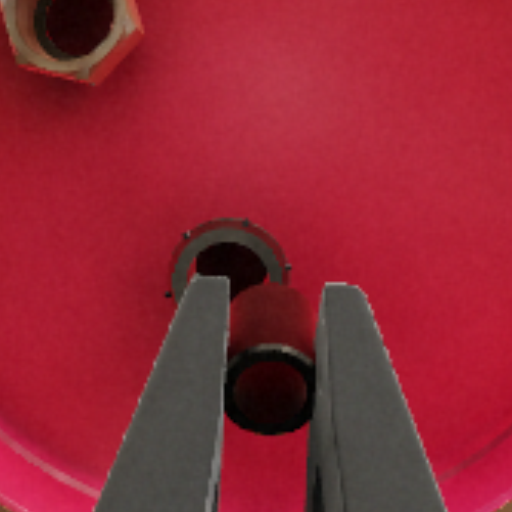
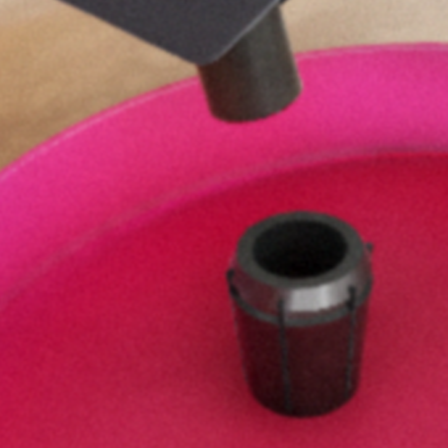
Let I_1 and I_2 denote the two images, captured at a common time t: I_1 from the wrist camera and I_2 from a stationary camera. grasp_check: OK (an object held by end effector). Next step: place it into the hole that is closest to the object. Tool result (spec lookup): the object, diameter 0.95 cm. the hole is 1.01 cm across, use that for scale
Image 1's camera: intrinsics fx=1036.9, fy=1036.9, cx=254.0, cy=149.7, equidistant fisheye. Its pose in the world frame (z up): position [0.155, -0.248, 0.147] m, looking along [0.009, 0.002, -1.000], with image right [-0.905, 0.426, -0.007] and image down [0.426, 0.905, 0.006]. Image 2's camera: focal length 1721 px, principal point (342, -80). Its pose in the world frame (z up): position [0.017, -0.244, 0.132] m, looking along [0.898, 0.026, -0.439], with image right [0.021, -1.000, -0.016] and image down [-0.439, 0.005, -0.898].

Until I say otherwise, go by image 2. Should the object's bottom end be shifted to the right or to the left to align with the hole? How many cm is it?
Right, 0.4 cm
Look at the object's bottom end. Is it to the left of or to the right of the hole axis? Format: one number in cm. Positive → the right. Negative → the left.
-0.4
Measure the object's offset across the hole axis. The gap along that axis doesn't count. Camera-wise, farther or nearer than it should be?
Nearer
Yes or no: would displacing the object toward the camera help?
No
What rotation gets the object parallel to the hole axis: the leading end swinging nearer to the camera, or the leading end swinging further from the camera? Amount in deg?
Further, 8 degrees
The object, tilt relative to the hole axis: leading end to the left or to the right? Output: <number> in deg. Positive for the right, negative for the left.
13
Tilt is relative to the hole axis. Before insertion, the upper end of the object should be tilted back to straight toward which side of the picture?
Right
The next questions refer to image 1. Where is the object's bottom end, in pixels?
(270, 324)
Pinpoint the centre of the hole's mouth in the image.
(227, 283)
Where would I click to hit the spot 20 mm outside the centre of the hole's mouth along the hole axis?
(221, 308)
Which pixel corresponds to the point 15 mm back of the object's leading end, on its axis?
(270, 393)
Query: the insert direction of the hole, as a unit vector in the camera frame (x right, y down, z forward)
[0.01, -0.01, 1.00]
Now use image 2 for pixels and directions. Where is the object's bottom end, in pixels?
(256, 101)
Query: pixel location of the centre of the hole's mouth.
(299, 248)
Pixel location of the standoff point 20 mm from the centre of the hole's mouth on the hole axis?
(294, 88)
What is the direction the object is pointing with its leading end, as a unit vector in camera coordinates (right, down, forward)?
[0.24, 0.92, 0.32]
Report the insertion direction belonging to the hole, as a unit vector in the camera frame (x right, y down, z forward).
[0.02, 0.90, 0.44]
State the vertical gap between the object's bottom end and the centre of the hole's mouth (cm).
2.1 cm
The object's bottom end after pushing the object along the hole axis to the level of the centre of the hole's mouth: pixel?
(264, 272)
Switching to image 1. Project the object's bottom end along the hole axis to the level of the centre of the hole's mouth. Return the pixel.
(269, 294)
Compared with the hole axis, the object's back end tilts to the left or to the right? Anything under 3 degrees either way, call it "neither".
neither
